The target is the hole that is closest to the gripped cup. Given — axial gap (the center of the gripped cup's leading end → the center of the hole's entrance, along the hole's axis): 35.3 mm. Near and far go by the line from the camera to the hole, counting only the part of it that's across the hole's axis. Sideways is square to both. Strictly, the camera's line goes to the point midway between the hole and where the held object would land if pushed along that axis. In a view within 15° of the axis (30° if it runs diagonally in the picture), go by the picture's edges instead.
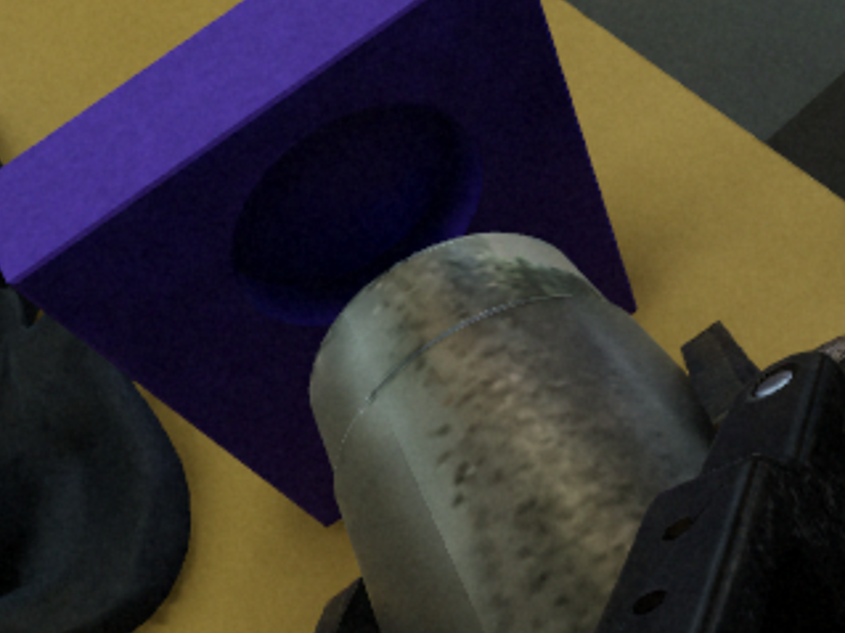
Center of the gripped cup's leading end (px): (444, 343)
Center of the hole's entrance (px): (362, 222)
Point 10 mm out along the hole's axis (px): (388, 258)
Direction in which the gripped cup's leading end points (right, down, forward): [-0.43, -0.69, 0.58]
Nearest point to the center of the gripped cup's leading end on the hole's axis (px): (458, 356)
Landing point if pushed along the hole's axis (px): (348, 207)
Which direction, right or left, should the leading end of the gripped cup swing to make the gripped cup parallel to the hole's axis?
Left
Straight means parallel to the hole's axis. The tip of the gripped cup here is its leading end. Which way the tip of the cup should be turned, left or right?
It should be turned to the left.
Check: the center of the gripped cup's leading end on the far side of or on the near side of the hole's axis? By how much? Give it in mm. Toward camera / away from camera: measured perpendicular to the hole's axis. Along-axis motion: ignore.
5.9 mm to the near side
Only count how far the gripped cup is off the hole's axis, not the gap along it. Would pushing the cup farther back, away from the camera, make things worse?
No
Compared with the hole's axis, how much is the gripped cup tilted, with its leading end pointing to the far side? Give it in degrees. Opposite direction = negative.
4
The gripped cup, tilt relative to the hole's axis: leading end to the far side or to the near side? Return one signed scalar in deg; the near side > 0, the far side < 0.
-4
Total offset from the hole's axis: 5.9 mm
